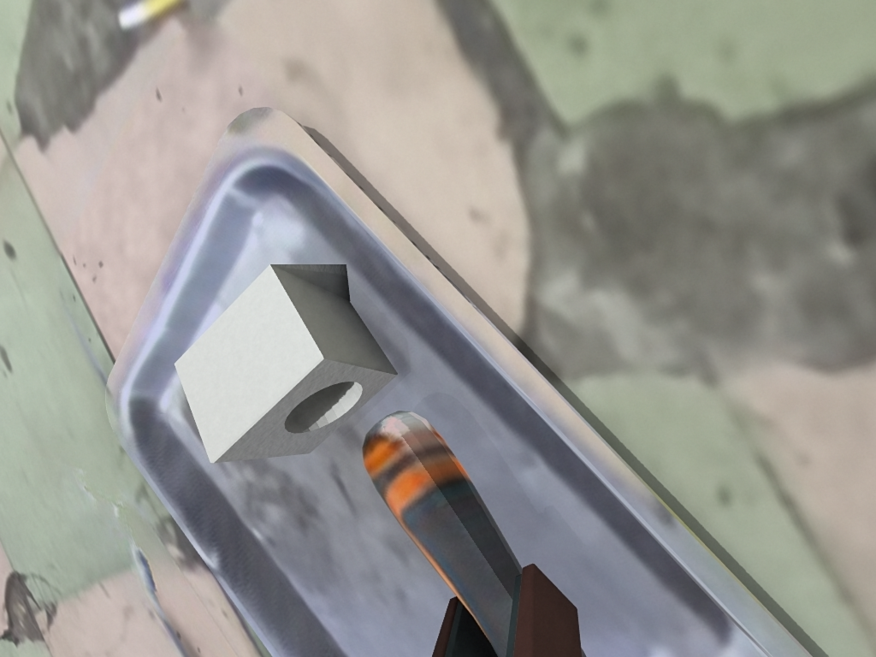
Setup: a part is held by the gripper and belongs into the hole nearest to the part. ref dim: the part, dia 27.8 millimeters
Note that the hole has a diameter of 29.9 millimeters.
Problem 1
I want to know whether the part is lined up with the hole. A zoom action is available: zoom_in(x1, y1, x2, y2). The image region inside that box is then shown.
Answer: zoom_in(200, 177, 680, 657)
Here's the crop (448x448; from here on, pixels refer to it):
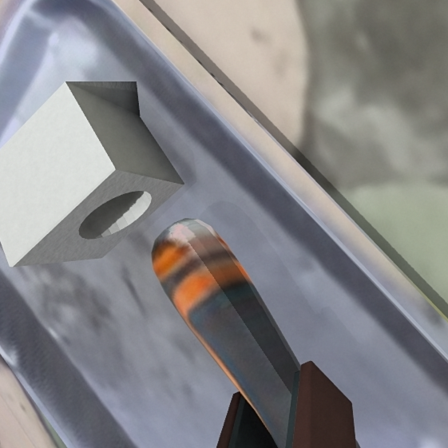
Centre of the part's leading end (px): (168, 227)
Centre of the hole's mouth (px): (116, 215)
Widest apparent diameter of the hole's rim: 82 px
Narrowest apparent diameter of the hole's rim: 31 px
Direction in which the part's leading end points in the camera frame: [-0.59, -0.79, 0.18]
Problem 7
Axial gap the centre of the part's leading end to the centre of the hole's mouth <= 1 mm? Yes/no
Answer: No
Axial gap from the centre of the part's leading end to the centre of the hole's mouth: 16.4 mm
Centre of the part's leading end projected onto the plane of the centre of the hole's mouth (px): (148, 193)
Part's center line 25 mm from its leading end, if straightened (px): (204, 285)
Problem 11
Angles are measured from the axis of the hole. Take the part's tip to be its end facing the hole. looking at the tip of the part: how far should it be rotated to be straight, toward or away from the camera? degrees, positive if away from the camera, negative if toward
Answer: +14°
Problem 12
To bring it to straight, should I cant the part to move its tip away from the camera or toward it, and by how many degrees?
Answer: Tip away from the camera, 14°
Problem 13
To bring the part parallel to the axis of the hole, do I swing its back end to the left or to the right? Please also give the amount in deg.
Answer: 4° left
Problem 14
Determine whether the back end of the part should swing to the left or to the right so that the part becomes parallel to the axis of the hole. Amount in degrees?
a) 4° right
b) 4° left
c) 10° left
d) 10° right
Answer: b
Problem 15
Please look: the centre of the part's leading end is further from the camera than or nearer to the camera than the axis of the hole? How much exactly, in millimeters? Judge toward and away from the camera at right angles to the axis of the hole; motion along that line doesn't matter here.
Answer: 3.5 mm nearer
